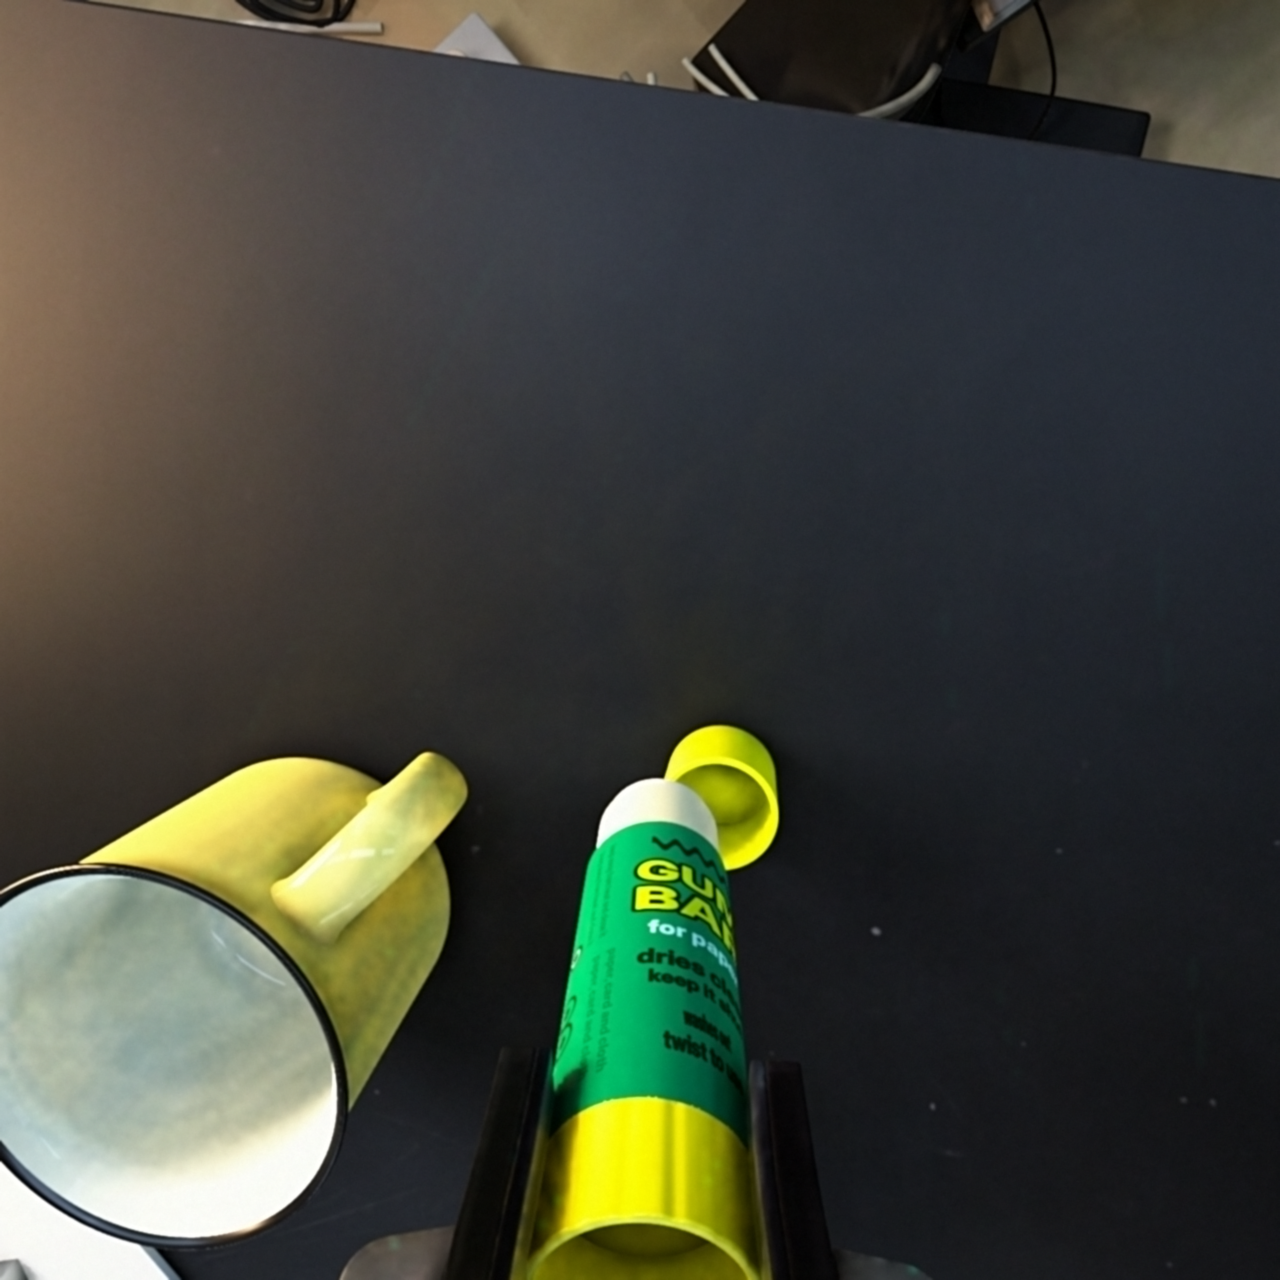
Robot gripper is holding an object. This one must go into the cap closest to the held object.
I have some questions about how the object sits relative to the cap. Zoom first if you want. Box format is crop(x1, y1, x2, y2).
crop(470, 630, 990, 1150)
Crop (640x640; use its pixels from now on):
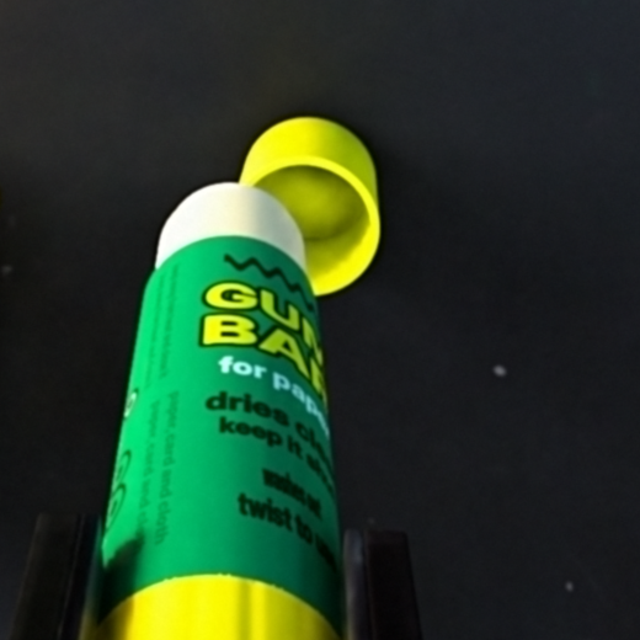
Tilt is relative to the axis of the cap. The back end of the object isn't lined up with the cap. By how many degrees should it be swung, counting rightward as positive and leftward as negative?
-6°
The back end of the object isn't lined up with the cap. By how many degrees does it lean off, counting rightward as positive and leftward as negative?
+6°
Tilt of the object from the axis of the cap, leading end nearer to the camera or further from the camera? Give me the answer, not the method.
nearer
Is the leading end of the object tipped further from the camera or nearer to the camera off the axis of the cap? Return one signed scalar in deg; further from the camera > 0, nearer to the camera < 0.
-6
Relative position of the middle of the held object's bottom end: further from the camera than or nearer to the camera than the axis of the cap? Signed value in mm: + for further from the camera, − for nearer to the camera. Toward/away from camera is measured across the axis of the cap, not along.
-2.4
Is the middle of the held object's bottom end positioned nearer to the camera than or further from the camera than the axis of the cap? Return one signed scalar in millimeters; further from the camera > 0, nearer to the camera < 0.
-2.4
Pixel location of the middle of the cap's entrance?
(304, 227)
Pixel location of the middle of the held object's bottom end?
(232, 239)
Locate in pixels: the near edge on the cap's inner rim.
(316, 165)
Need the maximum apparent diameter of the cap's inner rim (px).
135 px
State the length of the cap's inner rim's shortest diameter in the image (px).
122 px
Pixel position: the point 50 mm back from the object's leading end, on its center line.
(226, 414)
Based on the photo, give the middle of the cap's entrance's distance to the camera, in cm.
23.1 cm
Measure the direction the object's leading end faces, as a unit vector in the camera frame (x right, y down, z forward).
[0.04, -0.32, 0.95]
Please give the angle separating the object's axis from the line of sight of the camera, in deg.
30°
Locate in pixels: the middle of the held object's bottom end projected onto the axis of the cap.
(299, 266)
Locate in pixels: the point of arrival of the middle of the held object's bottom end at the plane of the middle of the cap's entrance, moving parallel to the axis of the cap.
(242, 203)
